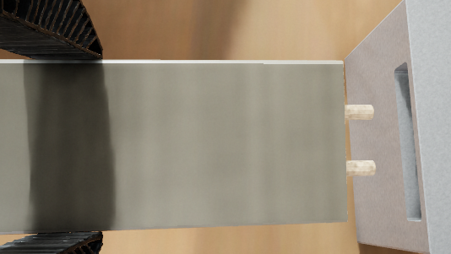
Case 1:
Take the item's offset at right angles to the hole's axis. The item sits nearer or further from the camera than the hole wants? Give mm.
Nearer, 7 mm.
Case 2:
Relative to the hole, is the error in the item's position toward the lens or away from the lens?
Toward the lens
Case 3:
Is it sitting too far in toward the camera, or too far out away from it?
Too far in toward the camera
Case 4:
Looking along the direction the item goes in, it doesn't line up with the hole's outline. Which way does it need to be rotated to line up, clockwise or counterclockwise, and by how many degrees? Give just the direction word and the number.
counterclockwise 8
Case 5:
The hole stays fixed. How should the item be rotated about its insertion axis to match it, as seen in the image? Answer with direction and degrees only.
counterclockwise 8 degrees
